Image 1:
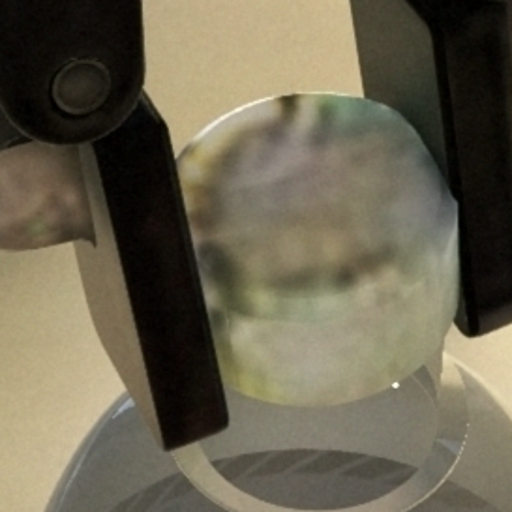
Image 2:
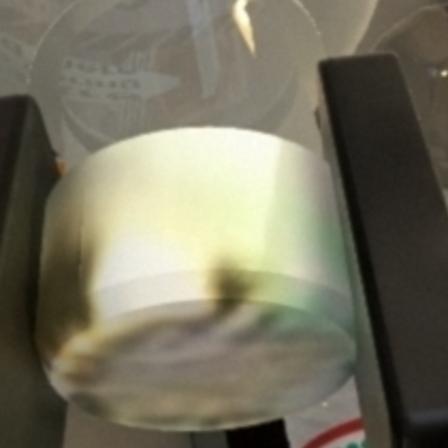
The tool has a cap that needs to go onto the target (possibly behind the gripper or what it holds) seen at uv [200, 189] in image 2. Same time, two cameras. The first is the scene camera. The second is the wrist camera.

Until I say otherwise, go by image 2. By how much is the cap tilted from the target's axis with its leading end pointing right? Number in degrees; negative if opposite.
7

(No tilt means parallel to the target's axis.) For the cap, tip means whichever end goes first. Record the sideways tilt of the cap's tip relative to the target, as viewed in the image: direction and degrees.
Right, 7°

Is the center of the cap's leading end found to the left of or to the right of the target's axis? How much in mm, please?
left, 0.5 mm

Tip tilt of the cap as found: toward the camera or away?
As found, the tip is tilted 4° toward the camera.

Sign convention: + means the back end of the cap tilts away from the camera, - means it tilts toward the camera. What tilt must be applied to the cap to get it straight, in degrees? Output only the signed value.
-4
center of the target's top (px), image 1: x=319, y=314
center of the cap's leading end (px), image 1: x=315, y=288
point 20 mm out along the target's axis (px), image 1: x=325, y=160
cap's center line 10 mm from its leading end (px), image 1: x=309, y=221
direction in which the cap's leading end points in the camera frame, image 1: [0.04, 0.64, 0.77]
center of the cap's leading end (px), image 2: x=200, y=223
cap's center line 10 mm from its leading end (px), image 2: x=204, y=326
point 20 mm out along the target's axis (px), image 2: x=236, y=387
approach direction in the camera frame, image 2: [-0.19, -0.71, 0.68]
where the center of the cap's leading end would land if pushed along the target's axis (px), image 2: x=194, y=191
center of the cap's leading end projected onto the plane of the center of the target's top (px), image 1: x=314, y=316

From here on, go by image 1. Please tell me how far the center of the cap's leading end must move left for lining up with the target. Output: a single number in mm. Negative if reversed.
-0.5
